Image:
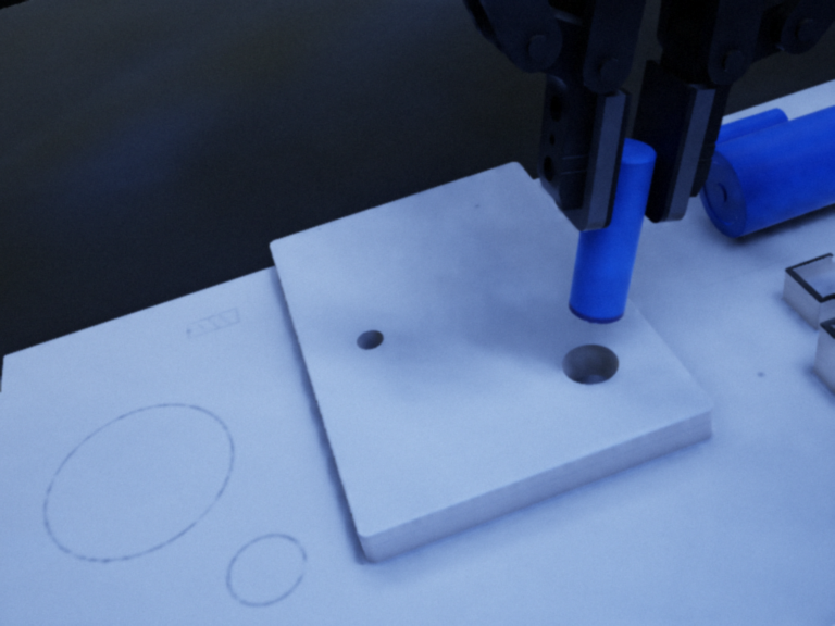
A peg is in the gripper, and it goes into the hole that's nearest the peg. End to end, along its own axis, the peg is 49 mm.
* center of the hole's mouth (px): (590, 363)
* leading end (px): (596, 309)
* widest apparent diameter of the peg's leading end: 57 px
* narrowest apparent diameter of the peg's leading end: 30 px
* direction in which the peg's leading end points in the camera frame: [-0.04, 0.83, 0.56]
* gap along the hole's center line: 21.4 mm
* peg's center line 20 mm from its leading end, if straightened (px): (592, 254)
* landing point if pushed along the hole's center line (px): (599, 361)
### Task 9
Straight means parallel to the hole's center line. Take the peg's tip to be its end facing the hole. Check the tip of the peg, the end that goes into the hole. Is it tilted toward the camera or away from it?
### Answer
Toward the camera
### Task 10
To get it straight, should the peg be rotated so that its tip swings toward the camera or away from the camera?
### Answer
Away from the camera
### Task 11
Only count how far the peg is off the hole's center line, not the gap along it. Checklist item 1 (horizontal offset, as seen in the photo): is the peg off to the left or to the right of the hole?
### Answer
Right
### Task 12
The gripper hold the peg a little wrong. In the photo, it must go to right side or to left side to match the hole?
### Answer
Left side
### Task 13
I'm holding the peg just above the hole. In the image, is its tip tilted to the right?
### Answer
No
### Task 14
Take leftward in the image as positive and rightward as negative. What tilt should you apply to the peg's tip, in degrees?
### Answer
-12°
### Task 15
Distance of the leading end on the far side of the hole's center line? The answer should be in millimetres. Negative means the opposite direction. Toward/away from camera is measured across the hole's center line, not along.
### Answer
0.6
